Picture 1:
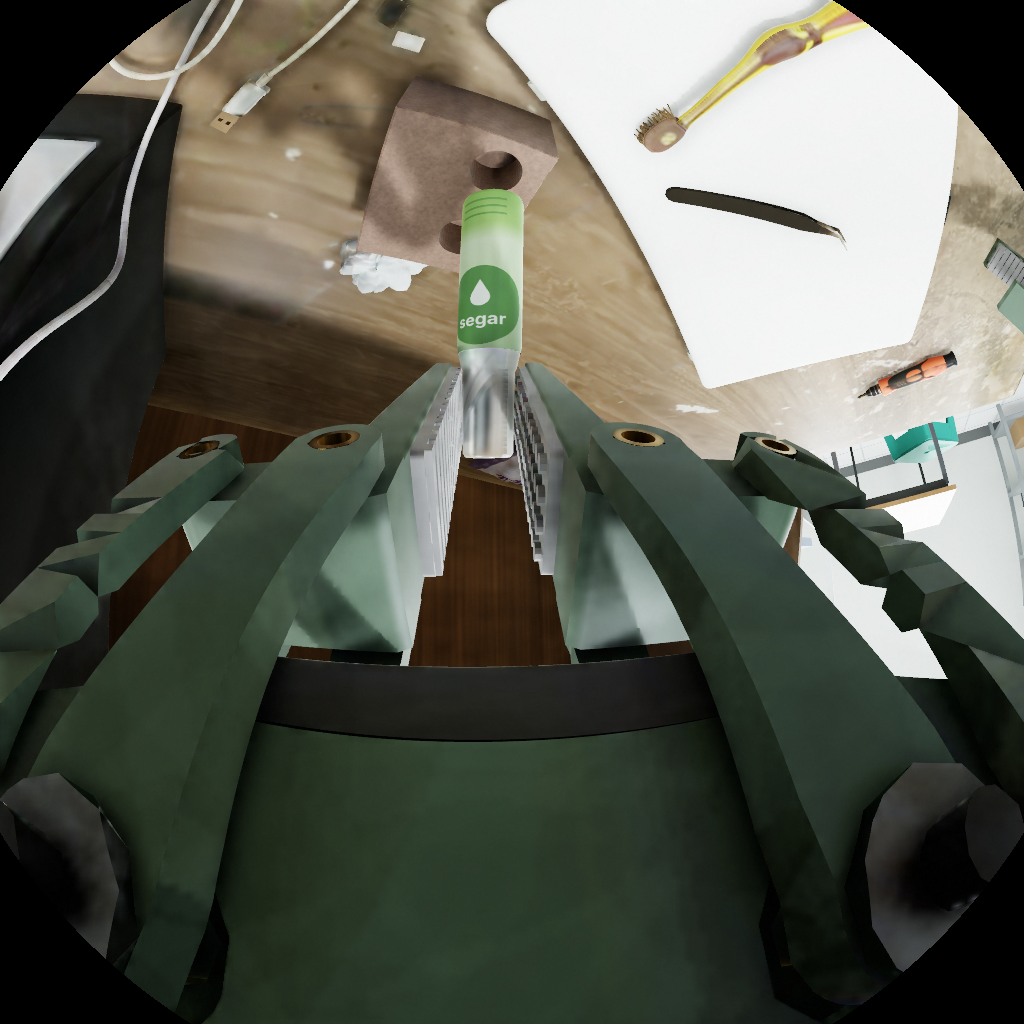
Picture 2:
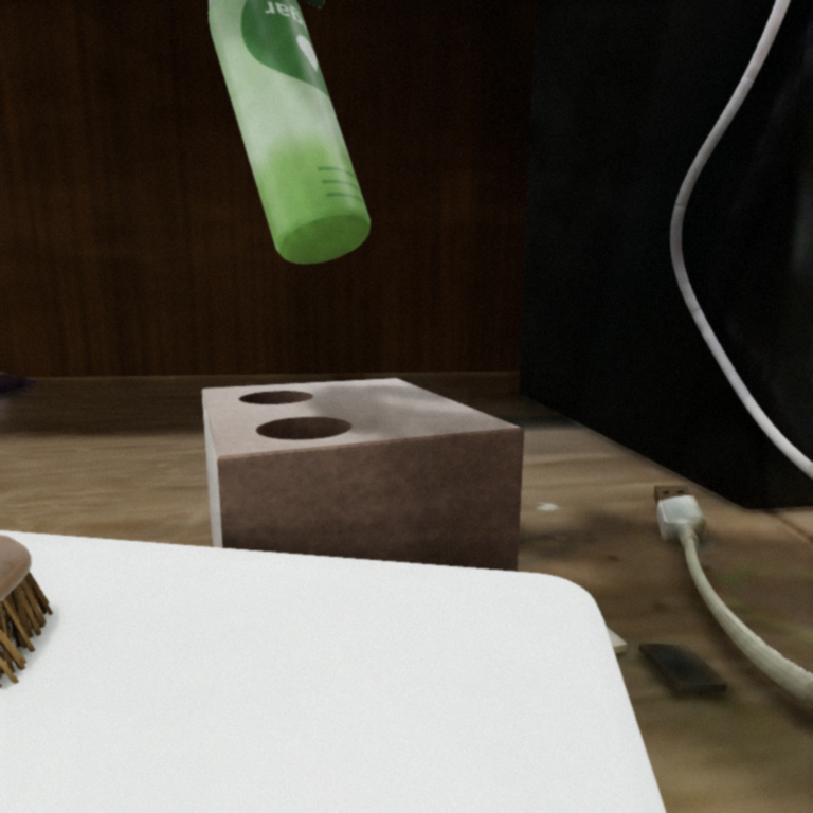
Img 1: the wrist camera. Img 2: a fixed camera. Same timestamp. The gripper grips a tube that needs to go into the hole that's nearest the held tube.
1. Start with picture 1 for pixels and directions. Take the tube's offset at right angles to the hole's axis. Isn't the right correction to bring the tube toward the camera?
No
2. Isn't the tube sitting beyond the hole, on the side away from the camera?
No
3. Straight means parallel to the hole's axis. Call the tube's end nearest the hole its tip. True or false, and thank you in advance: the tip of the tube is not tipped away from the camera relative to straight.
True
